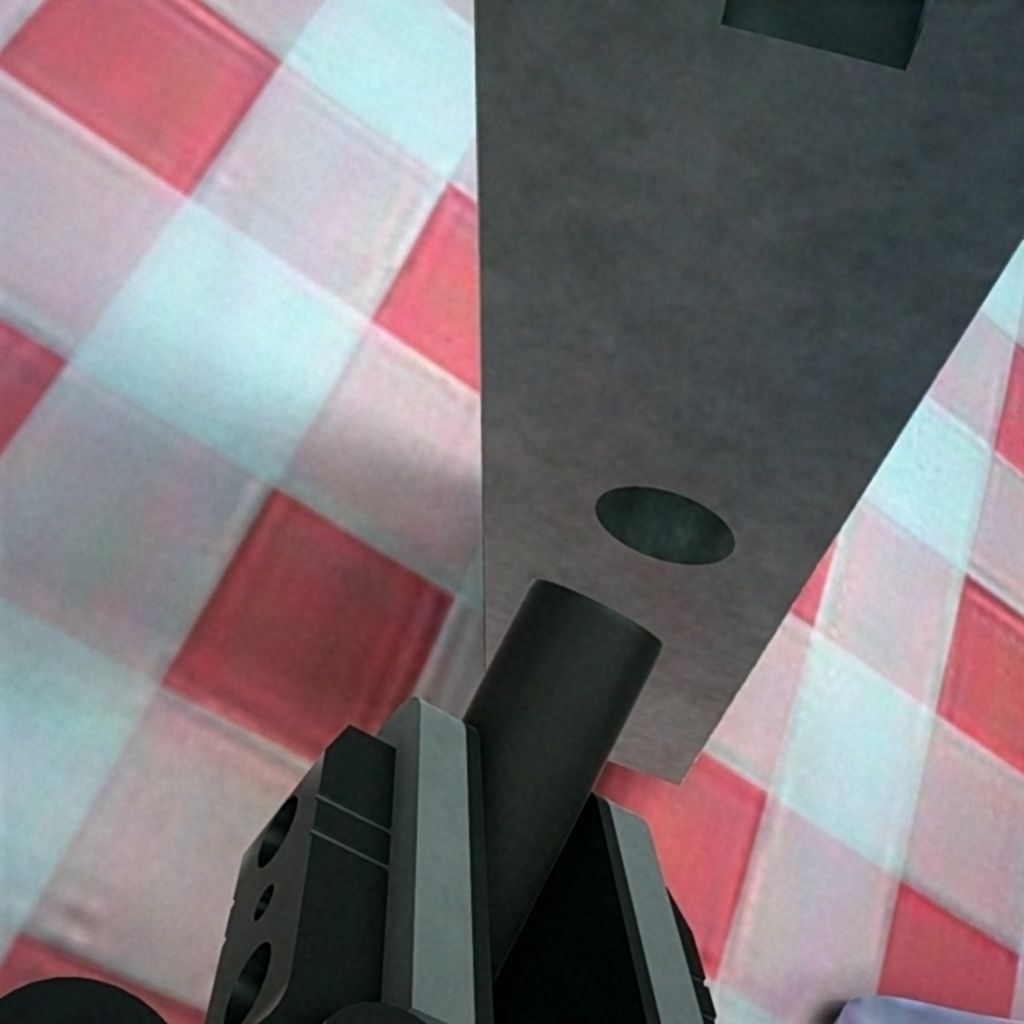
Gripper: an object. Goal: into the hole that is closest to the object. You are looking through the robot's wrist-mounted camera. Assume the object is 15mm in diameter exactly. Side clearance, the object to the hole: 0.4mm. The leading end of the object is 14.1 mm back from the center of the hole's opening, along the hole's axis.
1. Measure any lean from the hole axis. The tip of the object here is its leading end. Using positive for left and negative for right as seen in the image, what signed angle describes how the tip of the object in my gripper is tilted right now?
-8°

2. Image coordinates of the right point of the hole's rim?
(733, 550)

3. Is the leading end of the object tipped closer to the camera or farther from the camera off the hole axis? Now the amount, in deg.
closer, 15°

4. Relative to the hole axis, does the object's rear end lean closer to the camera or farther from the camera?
farther

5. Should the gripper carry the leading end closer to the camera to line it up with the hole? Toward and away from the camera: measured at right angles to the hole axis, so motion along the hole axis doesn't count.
no

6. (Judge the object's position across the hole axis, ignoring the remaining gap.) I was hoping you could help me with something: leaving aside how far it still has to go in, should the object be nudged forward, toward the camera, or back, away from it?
back

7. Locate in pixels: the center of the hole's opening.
(663, 527)

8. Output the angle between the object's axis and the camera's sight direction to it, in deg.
82°

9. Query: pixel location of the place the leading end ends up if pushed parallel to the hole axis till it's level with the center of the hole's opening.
(637, 499)

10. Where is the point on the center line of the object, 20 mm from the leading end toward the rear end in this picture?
(506, 793)

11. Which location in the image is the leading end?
(597, 613)

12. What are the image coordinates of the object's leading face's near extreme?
(597, 601)

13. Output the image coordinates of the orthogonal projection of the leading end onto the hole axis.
(626, 640)

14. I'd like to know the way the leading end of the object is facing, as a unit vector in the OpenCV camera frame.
[0.46, -0.87, 0.18]
